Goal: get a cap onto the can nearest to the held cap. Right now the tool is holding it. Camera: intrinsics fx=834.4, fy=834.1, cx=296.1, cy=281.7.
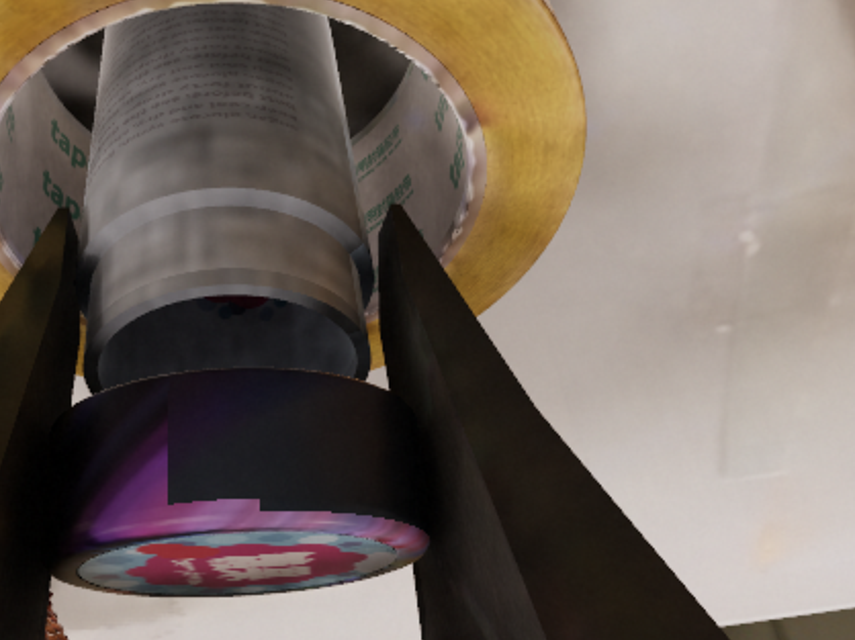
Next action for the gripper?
Swing the cap's tail end 10° towards the camera, pivoting on its leading end. Shift the cap 0.7 mm left and 3.6 mm towards the camera. Then slide it straight on.
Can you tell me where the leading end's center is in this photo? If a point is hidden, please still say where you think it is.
(236, 437)
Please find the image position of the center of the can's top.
(229, 373)
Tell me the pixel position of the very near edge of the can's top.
(226, 283)
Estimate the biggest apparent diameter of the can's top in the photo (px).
289 px
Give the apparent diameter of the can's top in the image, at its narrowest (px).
158 px
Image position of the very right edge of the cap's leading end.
(414, 430)
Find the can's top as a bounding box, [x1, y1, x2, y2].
[83, 284, 371, 442]
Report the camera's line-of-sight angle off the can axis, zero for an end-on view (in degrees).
57°
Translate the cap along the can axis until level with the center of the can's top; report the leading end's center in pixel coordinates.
(234, 387)
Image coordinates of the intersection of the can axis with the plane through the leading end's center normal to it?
(230, 424)
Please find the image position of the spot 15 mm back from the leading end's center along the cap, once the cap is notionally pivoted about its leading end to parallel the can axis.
(240, 544)
